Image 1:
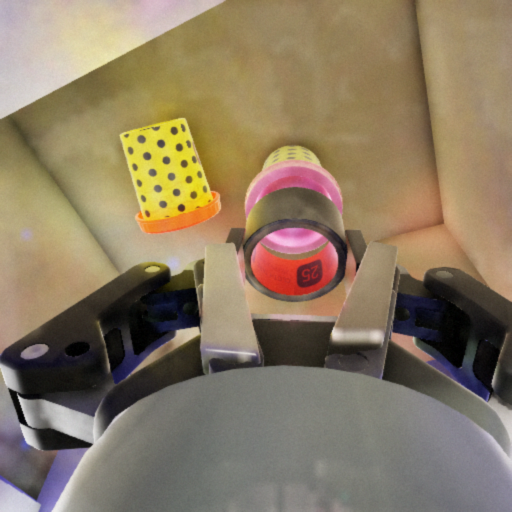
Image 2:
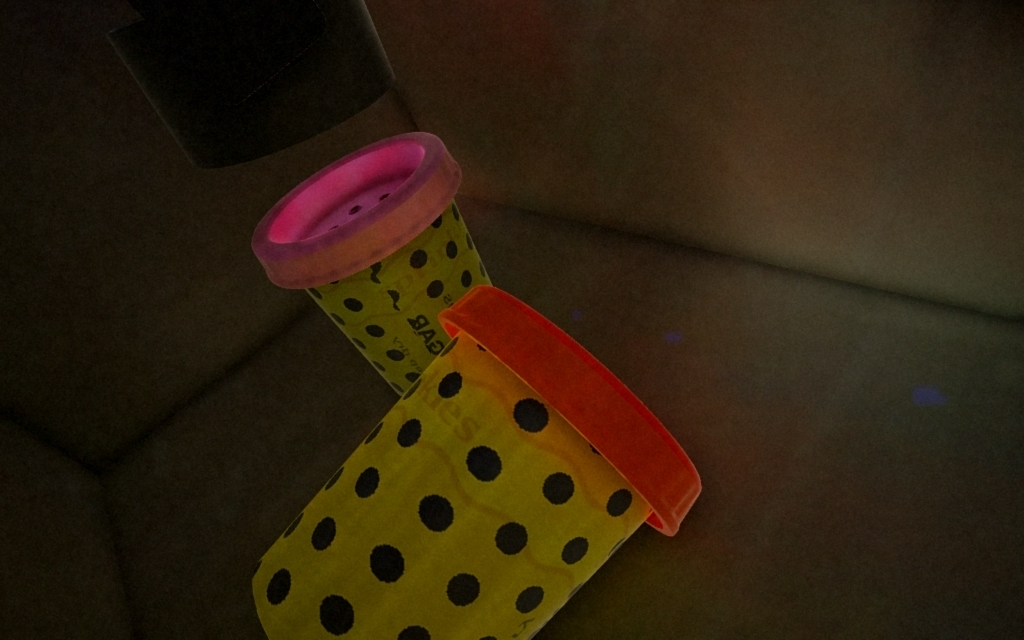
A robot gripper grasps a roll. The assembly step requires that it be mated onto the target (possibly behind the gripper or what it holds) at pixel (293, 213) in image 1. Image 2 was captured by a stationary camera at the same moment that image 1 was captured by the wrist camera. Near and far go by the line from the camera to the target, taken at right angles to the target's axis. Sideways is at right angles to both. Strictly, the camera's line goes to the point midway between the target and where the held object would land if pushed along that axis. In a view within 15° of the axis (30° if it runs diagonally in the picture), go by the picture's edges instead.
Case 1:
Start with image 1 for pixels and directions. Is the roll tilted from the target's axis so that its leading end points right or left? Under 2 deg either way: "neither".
neither
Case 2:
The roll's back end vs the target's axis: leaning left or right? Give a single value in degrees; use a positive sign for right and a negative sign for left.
-1
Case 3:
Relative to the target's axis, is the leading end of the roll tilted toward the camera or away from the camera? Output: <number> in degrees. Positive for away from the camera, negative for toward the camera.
-5
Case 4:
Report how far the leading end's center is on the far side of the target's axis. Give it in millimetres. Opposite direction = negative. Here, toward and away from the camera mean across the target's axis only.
-0.8
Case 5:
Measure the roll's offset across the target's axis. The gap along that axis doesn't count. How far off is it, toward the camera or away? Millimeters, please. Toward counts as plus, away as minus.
+0.8 mm
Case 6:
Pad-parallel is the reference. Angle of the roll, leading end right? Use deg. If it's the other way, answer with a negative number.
0
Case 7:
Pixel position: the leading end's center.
[293, 229]
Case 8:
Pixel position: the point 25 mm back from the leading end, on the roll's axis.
[293, 262]
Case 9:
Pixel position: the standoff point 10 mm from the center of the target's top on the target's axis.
[293, 223]
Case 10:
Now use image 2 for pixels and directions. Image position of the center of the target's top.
[344, 187]
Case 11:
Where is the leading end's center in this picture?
[295, 118]
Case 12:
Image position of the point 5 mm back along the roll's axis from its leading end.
[283, 95]
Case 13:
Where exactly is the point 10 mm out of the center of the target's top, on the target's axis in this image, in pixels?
[319, 148]
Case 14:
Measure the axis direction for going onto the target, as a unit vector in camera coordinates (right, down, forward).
[0.38, 0.72, 0.58]
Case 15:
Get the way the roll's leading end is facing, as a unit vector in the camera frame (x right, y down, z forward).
[0.29, 0.76, 0.58]
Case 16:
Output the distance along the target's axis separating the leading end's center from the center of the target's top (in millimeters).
17.7 mm
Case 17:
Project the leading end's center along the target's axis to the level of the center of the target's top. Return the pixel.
[341, 189]
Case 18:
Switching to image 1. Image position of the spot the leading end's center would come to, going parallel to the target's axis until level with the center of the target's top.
[293, 212]
